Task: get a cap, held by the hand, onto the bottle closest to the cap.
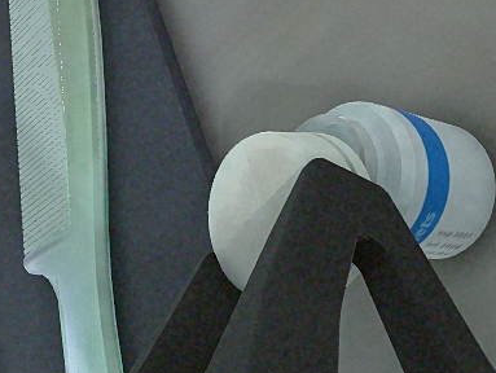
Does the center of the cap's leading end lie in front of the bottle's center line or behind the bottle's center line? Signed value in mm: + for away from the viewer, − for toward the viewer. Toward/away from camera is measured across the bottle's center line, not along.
-8
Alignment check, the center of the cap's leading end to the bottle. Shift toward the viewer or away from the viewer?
away
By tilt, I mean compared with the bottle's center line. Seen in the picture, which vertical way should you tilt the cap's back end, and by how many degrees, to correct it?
Up, 6°
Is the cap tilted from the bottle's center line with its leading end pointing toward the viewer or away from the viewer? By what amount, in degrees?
0°
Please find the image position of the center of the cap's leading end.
[313, 214]
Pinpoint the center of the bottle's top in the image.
[320, 170]
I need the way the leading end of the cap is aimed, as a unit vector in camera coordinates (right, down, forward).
[0.65, 0.06, 0.76]
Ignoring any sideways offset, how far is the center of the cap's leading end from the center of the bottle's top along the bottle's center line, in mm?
9 mm
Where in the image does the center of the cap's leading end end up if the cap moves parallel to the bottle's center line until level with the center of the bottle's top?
[347, 218]
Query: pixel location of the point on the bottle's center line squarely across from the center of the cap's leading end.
[285, 164]
